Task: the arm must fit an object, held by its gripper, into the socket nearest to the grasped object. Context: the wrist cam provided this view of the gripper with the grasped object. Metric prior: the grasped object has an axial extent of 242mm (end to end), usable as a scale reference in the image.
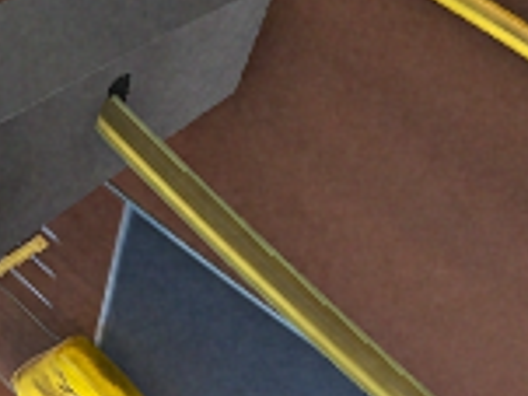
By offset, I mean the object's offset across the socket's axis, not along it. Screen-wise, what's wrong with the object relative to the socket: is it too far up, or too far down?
It's too far down on the screen.
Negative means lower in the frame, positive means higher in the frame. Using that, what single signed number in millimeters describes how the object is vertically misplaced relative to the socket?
-4.1 mm
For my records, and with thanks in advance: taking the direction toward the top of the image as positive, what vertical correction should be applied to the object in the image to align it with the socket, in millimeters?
+4.1 mm
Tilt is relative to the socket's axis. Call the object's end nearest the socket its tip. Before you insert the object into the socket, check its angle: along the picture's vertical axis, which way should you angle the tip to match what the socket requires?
Down
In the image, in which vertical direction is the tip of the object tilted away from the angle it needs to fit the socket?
Up
